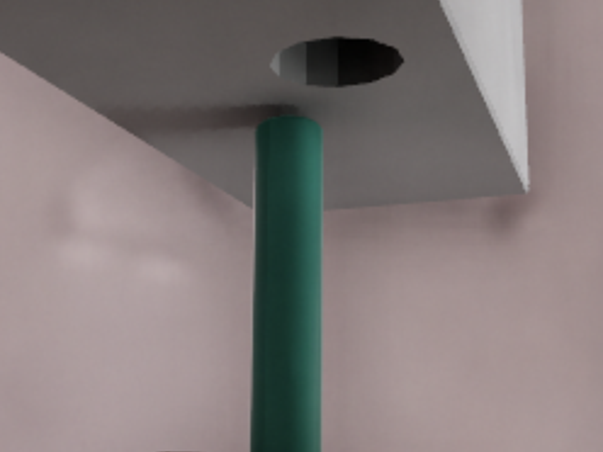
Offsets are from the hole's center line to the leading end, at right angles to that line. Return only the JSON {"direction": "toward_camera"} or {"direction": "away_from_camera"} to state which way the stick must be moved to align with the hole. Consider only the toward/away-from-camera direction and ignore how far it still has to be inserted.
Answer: {"direction": "toward_camera"}
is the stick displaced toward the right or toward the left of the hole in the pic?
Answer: toward the left
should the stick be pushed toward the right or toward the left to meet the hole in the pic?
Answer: toward the right
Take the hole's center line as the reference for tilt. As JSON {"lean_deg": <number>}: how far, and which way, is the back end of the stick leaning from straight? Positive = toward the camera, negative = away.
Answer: {"lean_deg": 4}
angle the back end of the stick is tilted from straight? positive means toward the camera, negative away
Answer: +4°
